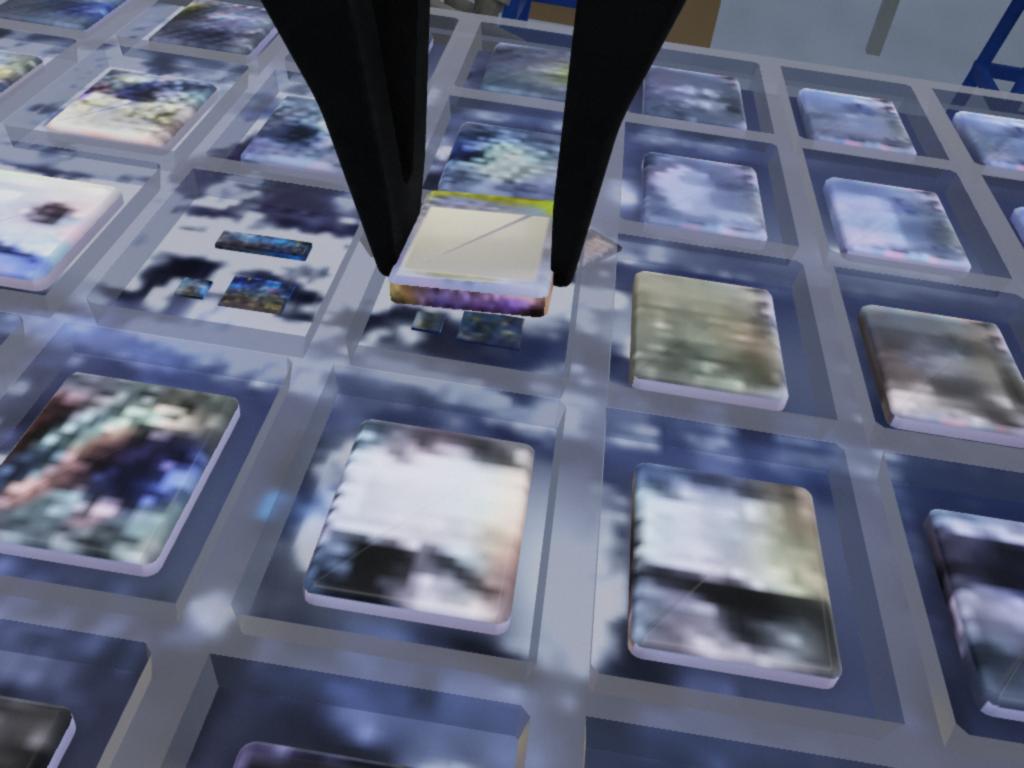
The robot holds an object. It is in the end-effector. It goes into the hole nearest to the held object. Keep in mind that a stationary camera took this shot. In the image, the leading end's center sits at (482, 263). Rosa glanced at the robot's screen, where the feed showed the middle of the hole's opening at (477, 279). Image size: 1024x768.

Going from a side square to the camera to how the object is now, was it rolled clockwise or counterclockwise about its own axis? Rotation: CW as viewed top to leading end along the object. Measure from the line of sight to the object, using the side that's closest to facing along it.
clockwise

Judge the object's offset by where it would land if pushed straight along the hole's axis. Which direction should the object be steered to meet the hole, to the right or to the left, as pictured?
It should be steered to the left.

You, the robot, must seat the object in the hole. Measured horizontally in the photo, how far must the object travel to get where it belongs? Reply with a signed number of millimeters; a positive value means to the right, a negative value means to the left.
-0.6 mm

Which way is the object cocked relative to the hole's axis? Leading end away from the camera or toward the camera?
toward

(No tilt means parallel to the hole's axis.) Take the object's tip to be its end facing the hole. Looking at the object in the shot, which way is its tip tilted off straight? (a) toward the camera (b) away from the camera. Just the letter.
a

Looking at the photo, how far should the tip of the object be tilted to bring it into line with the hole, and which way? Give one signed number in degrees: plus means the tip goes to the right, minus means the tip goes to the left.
-4°

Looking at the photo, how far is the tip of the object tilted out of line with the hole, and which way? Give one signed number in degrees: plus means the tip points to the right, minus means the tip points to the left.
4°

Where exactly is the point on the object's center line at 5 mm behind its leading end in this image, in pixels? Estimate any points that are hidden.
(482, 237)

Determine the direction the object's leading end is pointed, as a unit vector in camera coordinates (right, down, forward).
[-0.02, 0.78, 0.62]

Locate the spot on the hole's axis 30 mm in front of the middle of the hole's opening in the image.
(492, 120)

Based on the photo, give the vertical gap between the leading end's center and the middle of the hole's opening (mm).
3.2 mm

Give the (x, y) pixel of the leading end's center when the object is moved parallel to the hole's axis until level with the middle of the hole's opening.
(481, 278)
